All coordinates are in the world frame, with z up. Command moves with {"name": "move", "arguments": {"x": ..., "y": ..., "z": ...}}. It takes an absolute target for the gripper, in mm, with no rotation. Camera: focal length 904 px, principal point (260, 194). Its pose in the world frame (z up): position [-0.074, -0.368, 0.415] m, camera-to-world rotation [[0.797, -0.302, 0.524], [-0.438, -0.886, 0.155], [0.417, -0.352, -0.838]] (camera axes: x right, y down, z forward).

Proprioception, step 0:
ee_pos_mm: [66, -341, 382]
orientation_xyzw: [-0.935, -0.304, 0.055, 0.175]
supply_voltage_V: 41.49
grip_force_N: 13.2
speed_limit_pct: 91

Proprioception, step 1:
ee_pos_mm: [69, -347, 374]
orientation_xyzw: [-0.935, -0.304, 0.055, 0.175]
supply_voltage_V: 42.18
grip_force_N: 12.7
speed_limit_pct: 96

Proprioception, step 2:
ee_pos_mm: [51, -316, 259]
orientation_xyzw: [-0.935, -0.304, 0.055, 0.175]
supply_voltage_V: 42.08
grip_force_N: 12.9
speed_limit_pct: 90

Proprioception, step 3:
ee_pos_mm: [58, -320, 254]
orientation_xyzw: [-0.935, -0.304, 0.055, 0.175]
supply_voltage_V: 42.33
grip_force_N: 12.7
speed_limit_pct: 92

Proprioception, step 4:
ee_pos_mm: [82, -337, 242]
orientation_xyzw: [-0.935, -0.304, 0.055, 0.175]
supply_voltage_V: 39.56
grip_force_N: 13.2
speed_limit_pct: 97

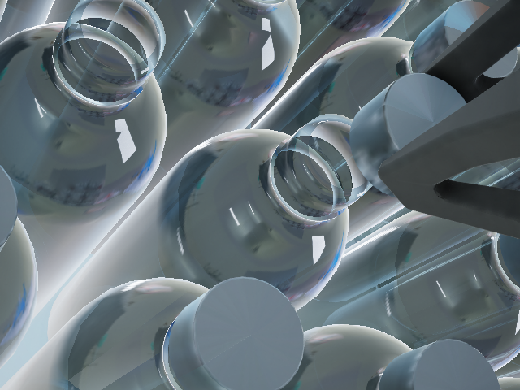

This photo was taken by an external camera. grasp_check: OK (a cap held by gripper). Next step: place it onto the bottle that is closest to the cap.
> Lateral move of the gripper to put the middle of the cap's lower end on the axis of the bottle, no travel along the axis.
{"name": "move", "arguments": {"x": 75, "y": -331, "z": 242}}
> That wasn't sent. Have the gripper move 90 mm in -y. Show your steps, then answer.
Now at [82, -337, 242]
Move by [0, -90, 0]
x: 82 + 0 = 82
y: -337 - 90 = -427
z: 242 + 0 = 242
Answer: {"name": "move", "arguments": {"x": 82, "y": -427, "z": 242}}
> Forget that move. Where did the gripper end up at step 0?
[66, -341, 382]
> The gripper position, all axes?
[82, -337, 242]
